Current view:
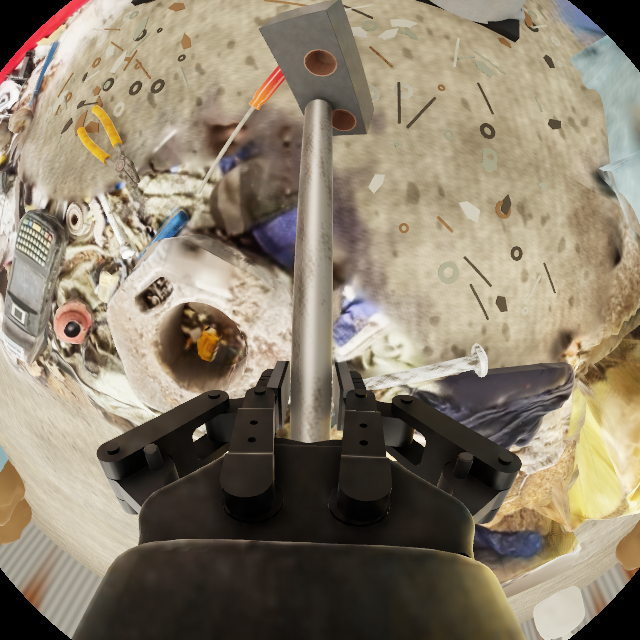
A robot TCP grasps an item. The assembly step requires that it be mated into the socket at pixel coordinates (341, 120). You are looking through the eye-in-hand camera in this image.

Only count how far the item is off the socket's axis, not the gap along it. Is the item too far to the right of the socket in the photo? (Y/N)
N
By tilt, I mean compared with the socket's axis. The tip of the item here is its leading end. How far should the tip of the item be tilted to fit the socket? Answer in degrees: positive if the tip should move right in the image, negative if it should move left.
+13.7°
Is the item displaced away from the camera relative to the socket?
No
